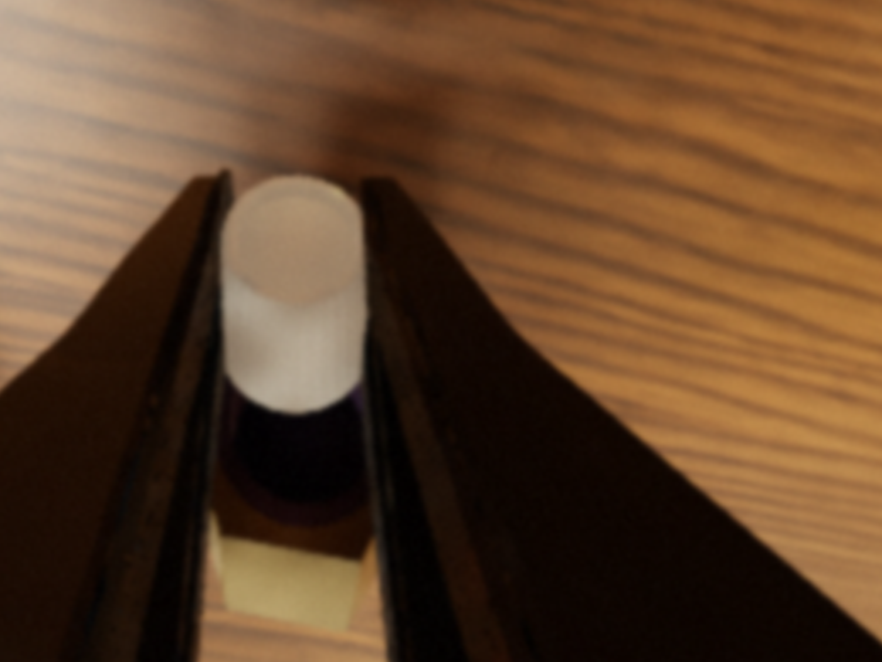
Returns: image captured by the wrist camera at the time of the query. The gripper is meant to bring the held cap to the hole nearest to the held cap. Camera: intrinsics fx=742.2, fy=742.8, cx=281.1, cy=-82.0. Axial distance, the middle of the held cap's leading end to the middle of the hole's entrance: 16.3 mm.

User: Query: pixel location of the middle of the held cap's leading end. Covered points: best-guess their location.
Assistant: x=294, y=332
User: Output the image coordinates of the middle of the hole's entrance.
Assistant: x=303, y=413
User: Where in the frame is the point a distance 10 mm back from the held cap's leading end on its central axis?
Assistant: x=295, y=278
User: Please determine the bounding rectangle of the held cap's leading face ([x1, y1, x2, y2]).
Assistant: [216, 261, 371, 416]
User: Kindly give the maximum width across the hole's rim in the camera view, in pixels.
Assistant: 166 px
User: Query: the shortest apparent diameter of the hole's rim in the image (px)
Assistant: 147 px
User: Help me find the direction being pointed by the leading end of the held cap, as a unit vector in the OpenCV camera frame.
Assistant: [0.00, 0.86, 0.50]
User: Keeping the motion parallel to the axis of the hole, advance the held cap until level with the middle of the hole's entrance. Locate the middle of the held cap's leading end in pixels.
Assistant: x=291, y=395
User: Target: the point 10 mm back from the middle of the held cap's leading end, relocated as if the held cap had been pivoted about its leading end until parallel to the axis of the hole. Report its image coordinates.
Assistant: x=296, y=285
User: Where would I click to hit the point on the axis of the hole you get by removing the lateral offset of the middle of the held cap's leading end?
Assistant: x=307, y=350
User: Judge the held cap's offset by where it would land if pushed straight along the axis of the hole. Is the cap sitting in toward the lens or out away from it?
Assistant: out
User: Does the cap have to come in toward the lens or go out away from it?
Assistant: in
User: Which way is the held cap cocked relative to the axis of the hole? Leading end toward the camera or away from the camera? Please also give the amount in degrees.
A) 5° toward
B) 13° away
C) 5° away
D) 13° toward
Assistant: A
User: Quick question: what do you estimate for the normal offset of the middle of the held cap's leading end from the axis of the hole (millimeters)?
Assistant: 2.5 mm
